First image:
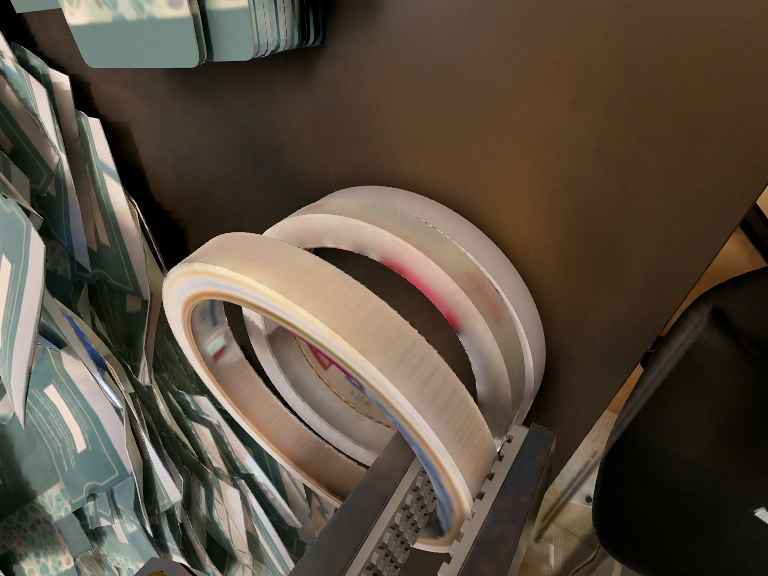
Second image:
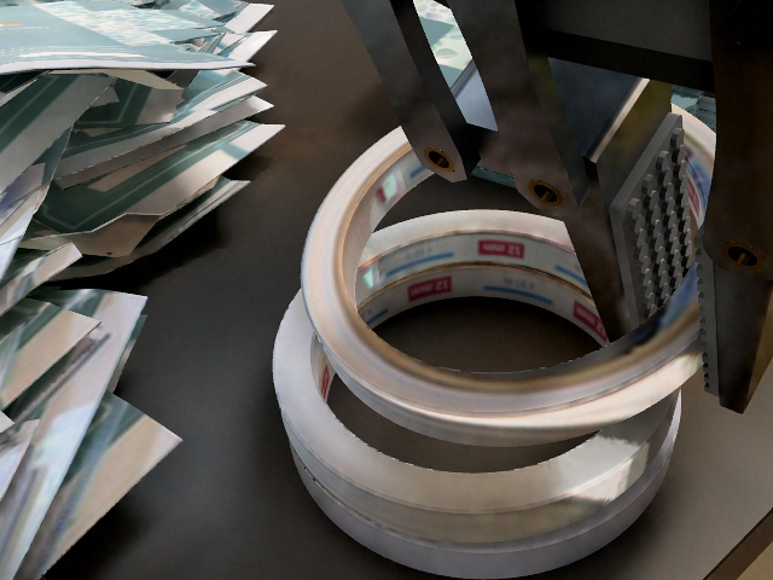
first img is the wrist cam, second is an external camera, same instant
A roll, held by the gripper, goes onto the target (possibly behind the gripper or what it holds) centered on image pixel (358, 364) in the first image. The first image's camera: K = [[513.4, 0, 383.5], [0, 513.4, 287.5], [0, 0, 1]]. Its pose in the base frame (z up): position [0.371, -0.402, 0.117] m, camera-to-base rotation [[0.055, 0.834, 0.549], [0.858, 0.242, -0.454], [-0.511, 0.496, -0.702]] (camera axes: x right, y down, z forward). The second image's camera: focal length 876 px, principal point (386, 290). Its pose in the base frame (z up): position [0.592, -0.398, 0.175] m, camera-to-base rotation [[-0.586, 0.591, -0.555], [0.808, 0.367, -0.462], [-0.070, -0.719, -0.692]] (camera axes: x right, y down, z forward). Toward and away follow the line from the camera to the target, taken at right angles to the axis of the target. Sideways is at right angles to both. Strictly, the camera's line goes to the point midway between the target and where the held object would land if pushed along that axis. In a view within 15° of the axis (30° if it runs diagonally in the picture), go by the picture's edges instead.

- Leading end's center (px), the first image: (333, 387)
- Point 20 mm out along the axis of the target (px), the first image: (317, 408)
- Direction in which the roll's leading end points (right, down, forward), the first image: [0.56, -0.61, 0.55]
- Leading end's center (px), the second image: (521, 258)
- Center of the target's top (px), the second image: (474, 335)
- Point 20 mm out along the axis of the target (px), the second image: (474, 272)
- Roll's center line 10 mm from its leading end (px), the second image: (515, 227)
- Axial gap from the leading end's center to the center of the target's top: 19.3 mm
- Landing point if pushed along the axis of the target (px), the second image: (518, 319)
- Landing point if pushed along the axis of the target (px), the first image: (372, 344)
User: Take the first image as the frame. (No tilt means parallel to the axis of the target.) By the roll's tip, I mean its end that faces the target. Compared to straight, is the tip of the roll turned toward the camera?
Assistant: Yes
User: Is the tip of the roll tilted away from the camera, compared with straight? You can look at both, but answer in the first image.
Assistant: No
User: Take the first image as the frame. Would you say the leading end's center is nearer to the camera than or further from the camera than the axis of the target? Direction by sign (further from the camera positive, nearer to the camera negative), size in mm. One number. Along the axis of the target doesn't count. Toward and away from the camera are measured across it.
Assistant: -11.4
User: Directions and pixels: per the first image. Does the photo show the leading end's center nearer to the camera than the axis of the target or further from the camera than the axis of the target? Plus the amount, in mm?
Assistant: Nearer, 11.4 mm
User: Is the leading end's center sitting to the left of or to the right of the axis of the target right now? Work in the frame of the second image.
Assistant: Right
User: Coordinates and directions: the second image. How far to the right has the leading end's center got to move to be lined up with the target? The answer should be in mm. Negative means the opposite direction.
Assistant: -10.0
